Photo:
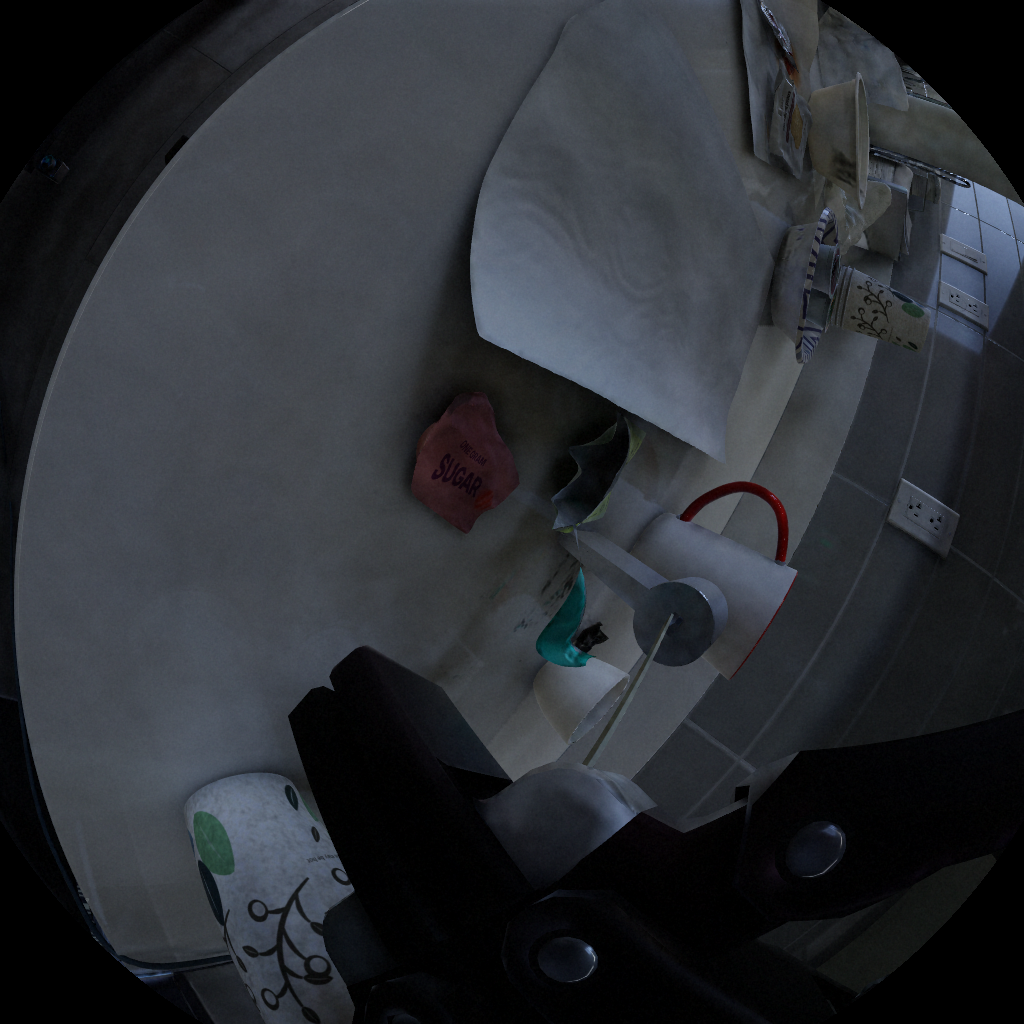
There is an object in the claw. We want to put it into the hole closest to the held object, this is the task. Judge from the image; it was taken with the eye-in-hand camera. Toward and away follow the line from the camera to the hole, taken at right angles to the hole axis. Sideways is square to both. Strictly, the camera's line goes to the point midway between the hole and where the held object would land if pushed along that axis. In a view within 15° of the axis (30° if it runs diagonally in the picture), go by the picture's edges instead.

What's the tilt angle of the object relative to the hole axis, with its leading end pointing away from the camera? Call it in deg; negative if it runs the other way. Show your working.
Leading end at (669, 618)
50 mm back along its center line: (647, 662)
If it were straight, that would be at (623, 639)
The difference has a component of 10.7 px closer to the camera
At about 3.0 px/mm, that's 10.7 / 3.0 = 3.6 mm
Its tail end leans asin(3.6 / 50) = 4° that way, so its leading end points farther from the camera
So: 4
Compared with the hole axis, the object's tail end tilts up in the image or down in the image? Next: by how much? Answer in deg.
down, 11 degrees
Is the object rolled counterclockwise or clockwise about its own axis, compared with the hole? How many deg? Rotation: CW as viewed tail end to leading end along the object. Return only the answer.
clockwise, 1 degree
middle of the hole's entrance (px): (672, 624)
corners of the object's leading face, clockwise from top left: (672, 612), (674, 613), (666, 624), (664, 623)
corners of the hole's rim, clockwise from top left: (674, 611), (683, 619), (670, 637), (661, 630)
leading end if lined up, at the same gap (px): (671, 625)
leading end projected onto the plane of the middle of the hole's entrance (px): (670, 617)
